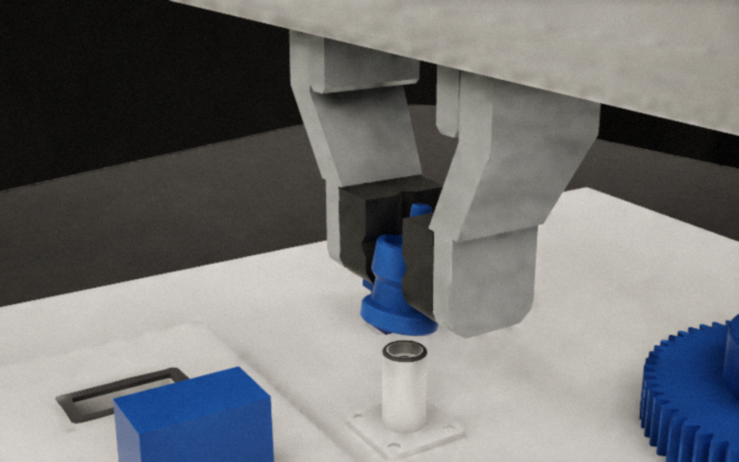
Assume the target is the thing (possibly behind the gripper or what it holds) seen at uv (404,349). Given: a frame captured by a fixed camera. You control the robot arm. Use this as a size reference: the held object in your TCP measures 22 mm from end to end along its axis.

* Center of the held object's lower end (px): (398, 322)
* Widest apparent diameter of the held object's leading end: 80 px
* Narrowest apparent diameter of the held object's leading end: 23 px
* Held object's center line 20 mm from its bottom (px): (419, 217)
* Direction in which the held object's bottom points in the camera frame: [-0.19, 0.96, 0.21]
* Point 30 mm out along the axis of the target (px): (406, 195)
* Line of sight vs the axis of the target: 64°
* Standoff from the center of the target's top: 0.59 cm
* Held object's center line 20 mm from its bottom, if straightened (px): (398, 219)
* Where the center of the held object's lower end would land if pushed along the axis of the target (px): (397, 351)
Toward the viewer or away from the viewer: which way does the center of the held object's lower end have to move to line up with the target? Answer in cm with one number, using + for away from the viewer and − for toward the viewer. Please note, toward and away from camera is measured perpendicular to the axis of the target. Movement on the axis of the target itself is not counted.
0.11
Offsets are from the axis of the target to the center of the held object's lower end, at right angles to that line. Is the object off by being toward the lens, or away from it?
Toward the lens, 1.1 mm.
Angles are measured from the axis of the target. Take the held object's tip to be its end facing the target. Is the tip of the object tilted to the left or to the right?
The tip is tilted to the left.
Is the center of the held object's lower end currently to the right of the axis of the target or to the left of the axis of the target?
Left
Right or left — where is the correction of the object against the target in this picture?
Right
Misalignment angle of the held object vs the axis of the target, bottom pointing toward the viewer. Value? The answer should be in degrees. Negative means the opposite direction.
8
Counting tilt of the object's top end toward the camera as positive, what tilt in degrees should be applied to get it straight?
8°
